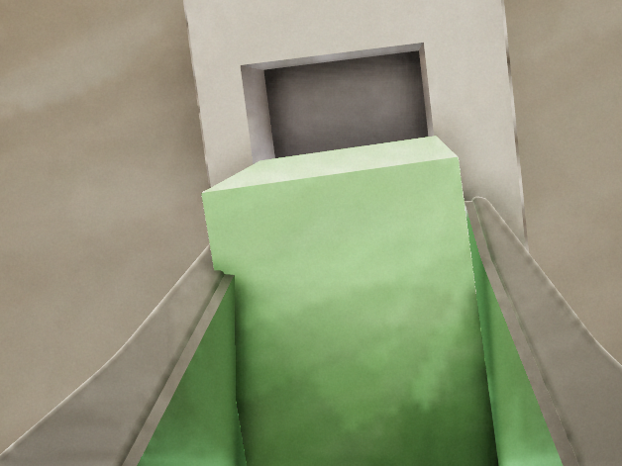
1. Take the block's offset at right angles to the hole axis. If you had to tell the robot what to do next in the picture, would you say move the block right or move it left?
I'd say move it left.
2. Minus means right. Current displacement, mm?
-3.0 mm
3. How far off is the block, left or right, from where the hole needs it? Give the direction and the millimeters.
3.0 mm right
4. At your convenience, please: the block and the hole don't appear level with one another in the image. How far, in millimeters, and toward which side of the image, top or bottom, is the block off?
Toward the bottom, 12.9 mm
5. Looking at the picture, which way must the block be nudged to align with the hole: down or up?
Up
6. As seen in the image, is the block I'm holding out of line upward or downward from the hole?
downward
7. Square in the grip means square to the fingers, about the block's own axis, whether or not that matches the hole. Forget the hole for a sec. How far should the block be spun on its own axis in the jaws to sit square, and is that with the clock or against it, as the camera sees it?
6 degrees with the clock
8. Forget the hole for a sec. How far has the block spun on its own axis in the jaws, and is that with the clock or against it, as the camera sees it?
6 degrees against the clock
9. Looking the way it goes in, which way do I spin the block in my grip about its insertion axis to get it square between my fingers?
Clockwise
